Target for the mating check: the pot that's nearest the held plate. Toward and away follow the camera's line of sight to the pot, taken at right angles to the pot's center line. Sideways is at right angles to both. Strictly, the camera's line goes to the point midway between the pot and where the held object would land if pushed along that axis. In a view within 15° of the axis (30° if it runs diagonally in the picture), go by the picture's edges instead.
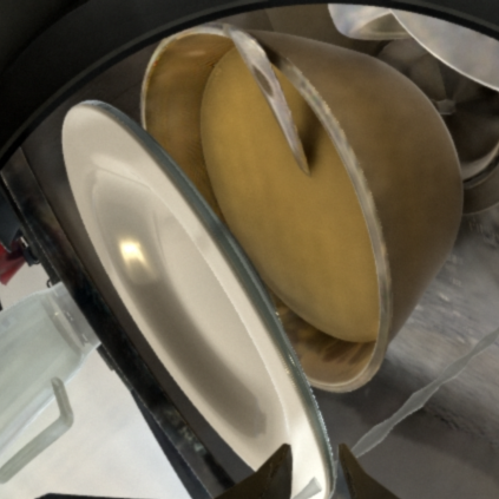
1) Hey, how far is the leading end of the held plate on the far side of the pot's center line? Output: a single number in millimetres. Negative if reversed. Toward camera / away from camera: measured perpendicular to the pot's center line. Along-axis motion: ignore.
5.8
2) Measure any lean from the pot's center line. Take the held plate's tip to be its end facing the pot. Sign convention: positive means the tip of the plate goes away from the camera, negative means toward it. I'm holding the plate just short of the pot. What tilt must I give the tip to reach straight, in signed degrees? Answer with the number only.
-3
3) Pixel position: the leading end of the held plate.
(216, 294)
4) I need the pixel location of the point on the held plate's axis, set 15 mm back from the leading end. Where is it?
(190, 310)
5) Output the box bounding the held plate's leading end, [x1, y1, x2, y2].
[155, 186, 294, 391]
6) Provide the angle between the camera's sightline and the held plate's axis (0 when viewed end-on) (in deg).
72
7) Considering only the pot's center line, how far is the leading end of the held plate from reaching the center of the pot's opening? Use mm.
22.5 mm
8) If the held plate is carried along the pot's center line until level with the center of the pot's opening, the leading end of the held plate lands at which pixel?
(253, 272)
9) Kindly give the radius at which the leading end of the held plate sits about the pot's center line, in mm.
27.4
